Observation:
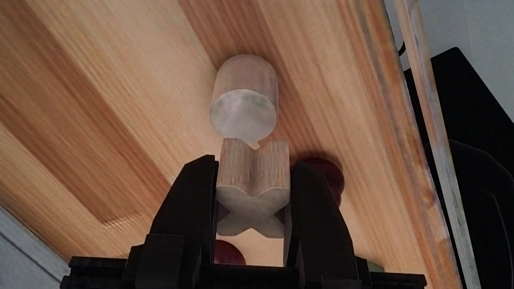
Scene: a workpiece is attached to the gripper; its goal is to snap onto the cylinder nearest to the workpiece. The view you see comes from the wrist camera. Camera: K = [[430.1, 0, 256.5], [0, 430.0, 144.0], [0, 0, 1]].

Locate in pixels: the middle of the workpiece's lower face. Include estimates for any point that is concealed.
(254, 164)
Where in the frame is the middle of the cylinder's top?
(243, 117)
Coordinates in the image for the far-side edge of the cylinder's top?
(241, 144)
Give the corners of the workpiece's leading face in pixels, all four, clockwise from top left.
(222, 136), (289, 140), (283, 189), (222, 186)
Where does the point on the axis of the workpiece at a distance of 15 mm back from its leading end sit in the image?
(252, 193)
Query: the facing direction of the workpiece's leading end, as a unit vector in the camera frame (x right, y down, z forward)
[0.03, -0.63, 0.77]
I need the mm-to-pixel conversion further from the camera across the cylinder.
1.9
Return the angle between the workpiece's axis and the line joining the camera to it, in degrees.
42 deg
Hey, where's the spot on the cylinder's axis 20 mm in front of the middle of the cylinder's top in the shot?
(240, 148)
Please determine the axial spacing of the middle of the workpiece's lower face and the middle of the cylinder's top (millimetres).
26 mm
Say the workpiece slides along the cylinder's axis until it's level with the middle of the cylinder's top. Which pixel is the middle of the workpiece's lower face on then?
(256, 123)
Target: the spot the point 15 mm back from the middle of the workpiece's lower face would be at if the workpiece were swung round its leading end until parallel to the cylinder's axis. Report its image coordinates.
(252, 193)
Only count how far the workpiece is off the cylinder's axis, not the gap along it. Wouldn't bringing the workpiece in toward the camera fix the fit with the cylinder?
Yes
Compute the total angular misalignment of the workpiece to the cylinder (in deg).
1 deg
